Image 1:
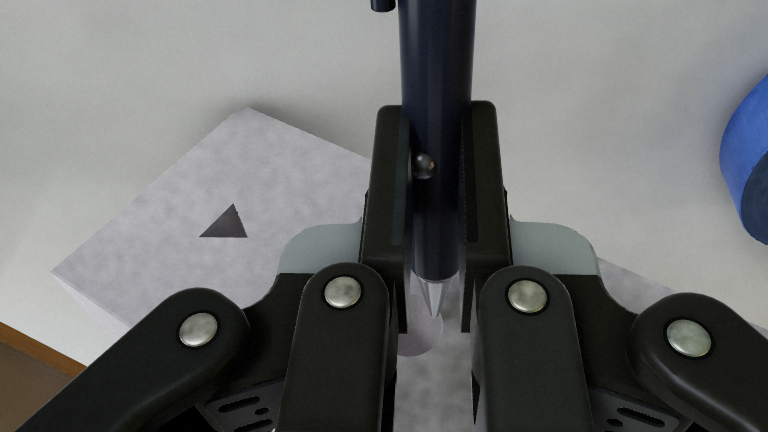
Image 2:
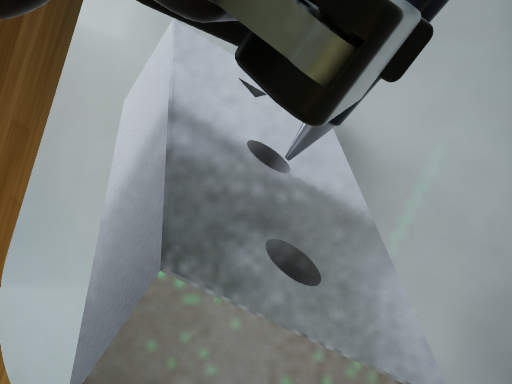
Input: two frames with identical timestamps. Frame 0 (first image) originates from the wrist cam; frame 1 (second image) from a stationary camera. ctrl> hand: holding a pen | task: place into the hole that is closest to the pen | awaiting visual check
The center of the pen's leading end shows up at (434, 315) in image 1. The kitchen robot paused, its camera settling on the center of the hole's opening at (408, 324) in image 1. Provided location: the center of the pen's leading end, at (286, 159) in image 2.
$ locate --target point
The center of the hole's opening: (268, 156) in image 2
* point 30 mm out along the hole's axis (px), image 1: (404, 258)
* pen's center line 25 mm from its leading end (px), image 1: (434, 247)
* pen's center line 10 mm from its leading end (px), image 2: (305, 137)
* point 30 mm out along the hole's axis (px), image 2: (318, 86)
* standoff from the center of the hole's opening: 4.2 mm
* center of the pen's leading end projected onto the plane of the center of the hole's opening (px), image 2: (279, 168)
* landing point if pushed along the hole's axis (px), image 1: (434, 323)
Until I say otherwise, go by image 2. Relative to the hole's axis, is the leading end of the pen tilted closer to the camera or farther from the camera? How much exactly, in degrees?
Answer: 6° closer
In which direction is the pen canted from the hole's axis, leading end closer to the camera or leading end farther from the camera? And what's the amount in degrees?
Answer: 6° closer
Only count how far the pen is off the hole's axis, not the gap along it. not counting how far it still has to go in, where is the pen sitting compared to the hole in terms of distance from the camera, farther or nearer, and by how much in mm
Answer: nearer, 4.0 mm
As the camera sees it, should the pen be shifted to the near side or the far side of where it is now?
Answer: the far side
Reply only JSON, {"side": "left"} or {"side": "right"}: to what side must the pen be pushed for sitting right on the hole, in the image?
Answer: {"side": "left"}
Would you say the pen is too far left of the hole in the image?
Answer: No
